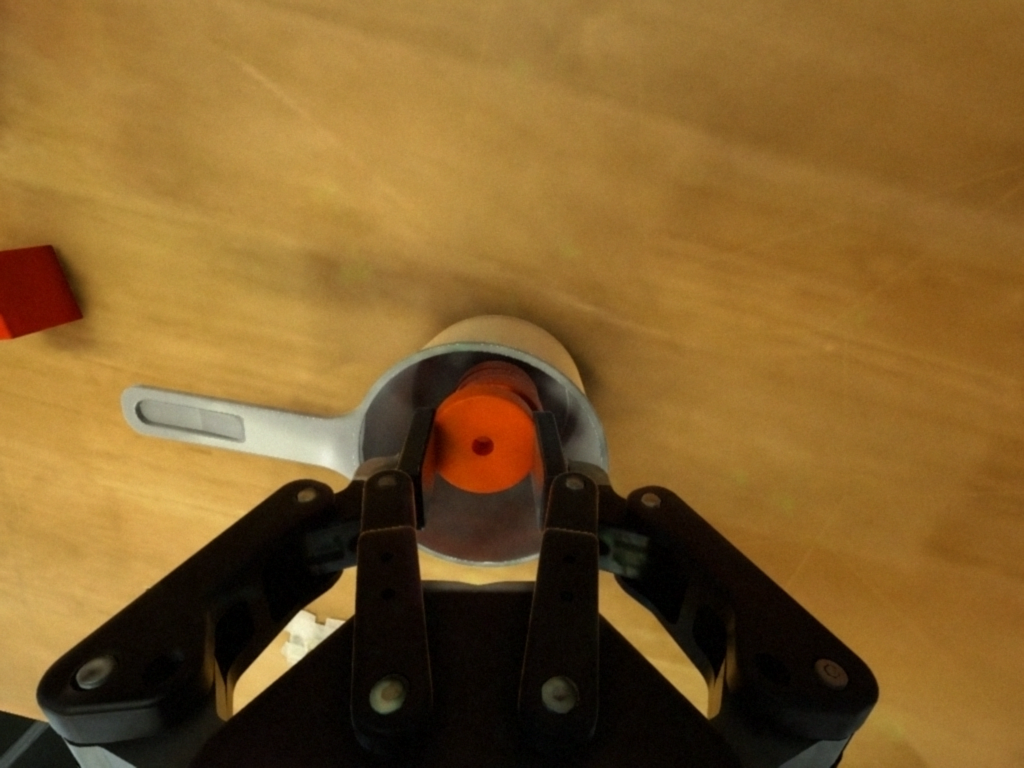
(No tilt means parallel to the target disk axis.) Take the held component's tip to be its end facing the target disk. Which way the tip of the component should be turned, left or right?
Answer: It should be turned to the right.

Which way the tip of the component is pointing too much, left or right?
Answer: It points too much to the left.

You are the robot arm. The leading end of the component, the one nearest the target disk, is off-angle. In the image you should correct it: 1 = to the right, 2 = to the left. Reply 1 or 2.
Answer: 1

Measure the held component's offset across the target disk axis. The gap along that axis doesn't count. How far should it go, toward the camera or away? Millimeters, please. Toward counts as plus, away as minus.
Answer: -5.5 mm

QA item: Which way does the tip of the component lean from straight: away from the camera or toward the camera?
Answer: The tip leans 2° away from the camera.

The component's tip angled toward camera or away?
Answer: away

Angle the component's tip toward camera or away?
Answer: toward

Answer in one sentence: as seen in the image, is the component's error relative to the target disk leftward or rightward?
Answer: Its error is leftward.

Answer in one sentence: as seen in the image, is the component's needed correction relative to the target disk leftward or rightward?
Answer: Its needed correction is rightward.
